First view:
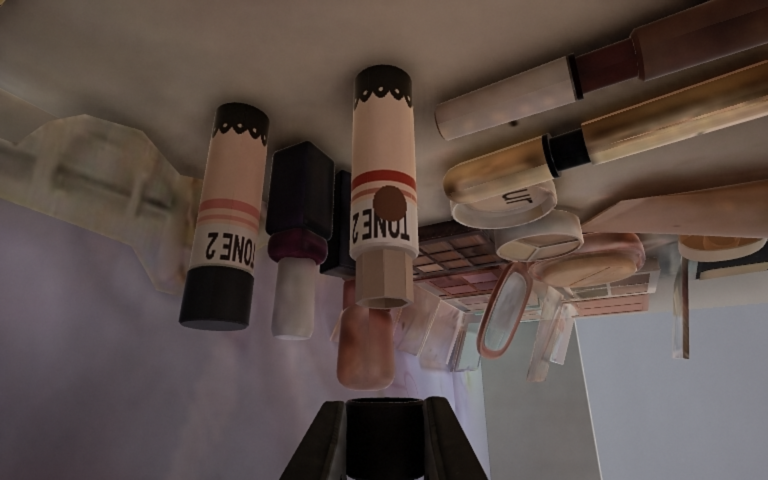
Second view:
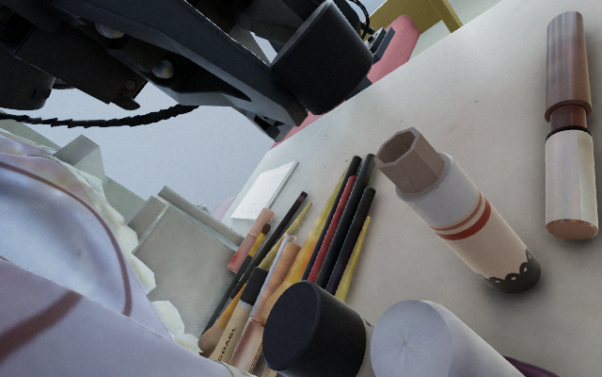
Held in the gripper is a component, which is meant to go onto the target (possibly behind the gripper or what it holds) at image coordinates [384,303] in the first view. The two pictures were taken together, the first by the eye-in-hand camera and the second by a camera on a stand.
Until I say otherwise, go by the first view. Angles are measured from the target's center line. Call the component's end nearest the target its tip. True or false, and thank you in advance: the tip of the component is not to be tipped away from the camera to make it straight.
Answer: False
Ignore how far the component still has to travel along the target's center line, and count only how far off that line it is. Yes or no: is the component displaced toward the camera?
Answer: No
